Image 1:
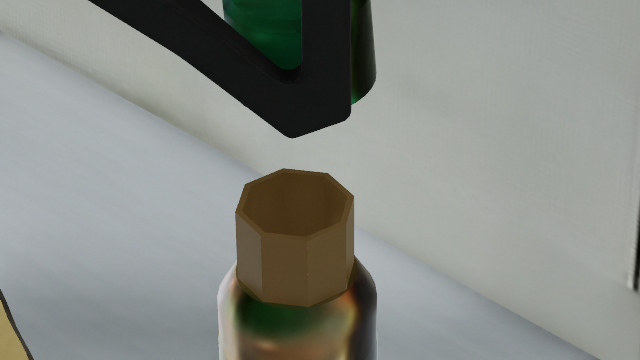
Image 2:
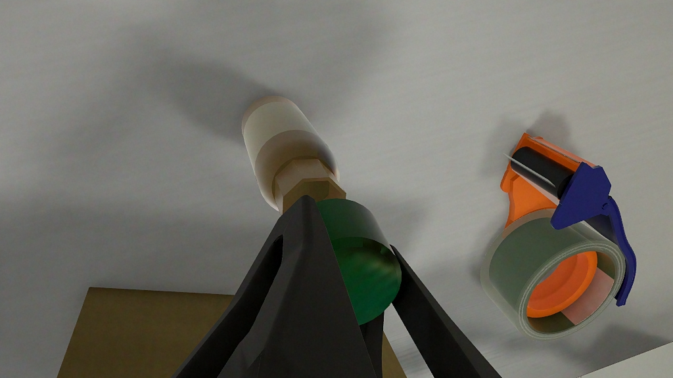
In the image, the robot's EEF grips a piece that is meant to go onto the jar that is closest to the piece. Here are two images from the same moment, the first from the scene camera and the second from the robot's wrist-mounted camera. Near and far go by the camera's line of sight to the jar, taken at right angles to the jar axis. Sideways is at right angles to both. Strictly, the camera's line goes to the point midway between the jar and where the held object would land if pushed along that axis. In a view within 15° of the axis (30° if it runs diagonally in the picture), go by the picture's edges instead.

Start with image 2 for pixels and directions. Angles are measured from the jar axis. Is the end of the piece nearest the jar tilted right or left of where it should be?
right
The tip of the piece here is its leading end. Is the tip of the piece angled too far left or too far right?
Too far right
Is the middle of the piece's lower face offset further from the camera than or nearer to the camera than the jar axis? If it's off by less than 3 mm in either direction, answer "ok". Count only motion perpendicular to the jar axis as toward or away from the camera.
nearer
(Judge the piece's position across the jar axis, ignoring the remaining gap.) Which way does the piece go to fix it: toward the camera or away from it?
Away from the camera, 4.5 mm.
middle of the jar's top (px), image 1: (294, 203)
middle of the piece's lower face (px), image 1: (304, 78)
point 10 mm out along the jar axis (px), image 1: (293, 167)
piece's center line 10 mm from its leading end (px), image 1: (300, 38)
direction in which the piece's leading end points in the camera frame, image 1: [0.08, 0.83, 0.55]
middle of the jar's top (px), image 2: (314, 207)
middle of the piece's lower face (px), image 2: (333, 242)
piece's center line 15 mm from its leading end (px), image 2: (342, 270)
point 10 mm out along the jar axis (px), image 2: (320, 220)
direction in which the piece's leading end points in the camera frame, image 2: [-0.19, -0.45, 0.87]
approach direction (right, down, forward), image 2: [-0.27, -0.44, 0.86]
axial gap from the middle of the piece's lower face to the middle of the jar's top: 3.12 cm
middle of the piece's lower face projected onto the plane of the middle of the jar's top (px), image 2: (311, 197)
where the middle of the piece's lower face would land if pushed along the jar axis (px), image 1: (307, 193)
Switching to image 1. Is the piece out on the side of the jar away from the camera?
Yes
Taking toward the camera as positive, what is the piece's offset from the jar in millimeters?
-3.4 mm
